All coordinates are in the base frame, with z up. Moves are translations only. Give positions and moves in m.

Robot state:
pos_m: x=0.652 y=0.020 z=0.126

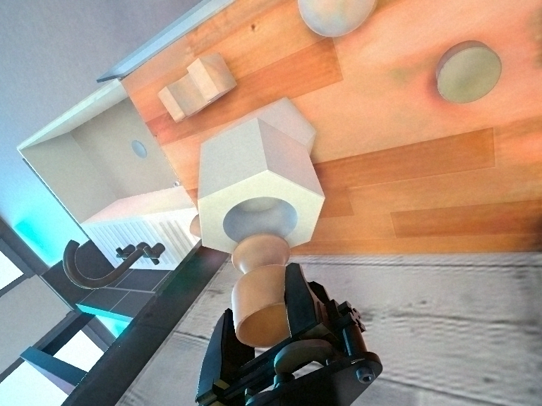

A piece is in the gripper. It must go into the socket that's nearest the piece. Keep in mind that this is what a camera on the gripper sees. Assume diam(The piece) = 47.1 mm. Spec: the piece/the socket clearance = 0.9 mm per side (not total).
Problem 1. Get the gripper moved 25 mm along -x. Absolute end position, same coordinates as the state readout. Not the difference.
x=0.627 y=0.020 z=0.126
